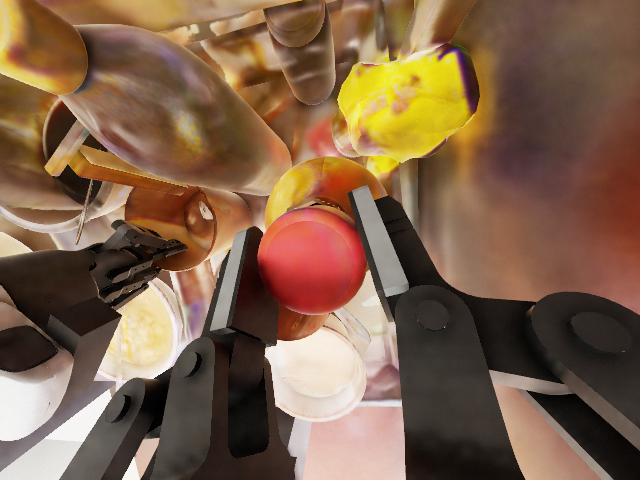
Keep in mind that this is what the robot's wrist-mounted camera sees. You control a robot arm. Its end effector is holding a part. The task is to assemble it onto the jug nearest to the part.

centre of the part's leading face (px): (320, 249)
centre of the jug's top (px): (312, 233)
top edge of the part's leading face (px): (319, 204)
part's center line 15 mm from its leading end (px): (313, 259)
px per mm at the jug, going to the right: 2.3
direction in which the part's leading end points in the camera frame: [0.16, -0.19, 0.97]
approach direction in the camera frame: [0.12, -0.15, 0.98]
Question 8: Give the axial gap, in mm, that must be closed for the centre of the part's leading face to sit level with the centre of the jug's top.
Unclear from nearly end-on: probably 0 to 11 mm. A look from the side would settle it.
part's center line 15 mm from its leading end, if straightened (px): (314, 257)
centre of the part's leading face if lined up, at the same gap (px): (311, 234)
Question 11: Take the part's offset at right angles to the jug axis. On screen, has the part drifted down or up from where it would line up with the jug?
Down
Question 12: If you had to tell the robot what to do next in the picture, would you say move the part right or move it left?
I'd say move it left.
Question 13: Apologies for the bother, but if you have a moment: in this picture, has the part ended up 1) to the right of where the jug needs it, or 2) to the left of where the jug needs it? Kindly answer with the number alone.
1
